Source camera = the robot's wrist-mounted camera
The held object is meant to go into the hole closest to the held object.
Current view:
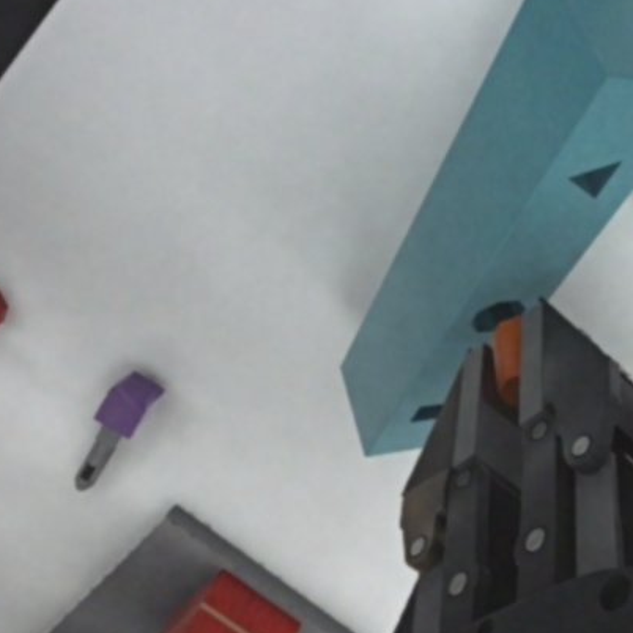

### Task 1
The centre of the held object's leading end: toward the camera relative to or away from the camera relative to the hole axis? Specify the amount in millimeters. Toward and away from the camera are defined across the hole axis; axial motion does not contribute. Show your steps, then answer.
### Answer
Leading end at (518, 333), hole at (497, 316)
Gap along the axis ≈ 11.1 mm
Pushed straight in, it lands at (503, 295)
Its miss has a component of 17.5 px toward the camera
Scale that way ≈ 1.84 px/mm
Offset = 17.5 / 1.84 = 9.5 mm
Answer: Toward, 9.5 mm
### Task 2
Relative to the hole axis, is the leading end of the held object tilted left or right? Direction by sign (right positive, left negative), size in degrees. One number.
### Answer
9
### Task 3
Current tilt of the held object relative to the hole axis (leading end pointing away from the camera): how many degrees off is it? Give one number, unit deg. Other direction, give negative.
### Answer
19
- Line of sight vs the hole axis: 63°
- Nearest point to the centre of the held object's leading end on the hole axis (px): (512, 353)
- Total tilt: 21°
